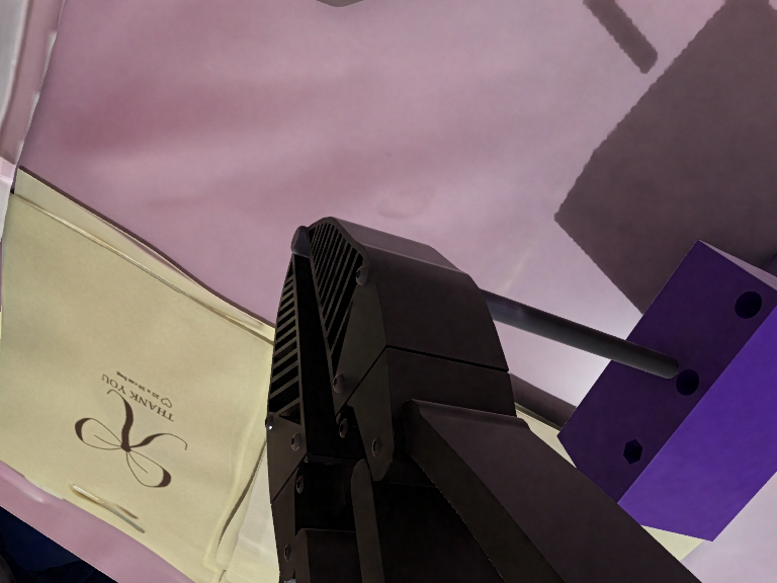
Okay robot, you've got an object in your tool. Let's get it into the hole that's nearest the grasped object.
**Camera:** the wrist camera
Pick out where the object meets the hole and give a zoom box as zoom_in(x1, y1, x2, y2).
zoom_in(610, 320, 730, 440)
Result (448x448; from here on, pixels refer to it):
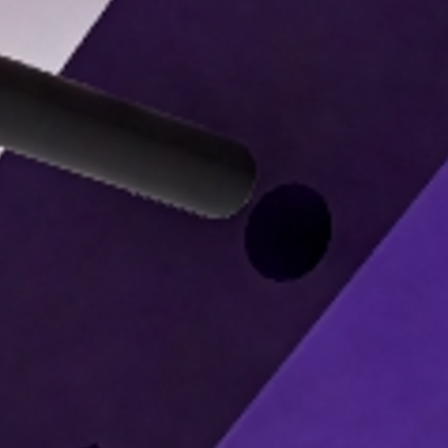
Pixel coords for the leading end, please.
(227, 179)
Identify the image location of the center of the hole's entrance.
(287, 232)
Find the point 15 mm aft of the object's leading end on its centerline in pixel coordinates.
(110, 139)
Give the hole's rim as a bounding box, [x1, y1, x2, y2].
[245, 183, 331, 281]
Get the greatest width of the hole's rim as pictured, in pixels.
102
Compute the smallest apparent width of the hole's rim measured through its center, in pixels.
84
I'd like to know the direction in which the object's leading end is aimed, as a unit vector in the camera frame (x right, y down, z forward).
[0.88, 0.29, 0.37]
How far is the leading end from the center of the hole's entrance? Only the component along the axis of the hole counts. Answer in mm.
5.8 mm
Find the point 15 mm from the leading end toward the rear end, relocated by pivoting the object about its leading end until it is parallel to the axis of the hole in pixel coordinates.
(110, 137)
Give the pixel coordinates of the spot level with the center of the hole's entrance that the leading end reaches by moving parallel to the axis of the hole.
(270, 195)
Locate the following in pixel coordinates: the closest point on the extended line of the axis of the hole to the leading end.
(243, 216)
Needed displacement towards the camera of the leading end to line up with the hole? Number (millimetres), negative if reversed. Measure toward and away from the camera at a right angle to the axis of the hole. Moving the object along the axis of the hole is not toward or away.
3.2
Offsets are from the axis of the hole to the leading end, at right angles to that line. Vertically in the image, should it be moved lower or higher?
Lower
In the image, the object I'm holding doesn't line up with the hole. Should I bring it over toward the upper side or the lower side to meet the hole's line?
lower
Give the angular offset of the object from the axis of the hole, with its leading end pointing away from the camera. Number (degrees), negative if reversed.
0
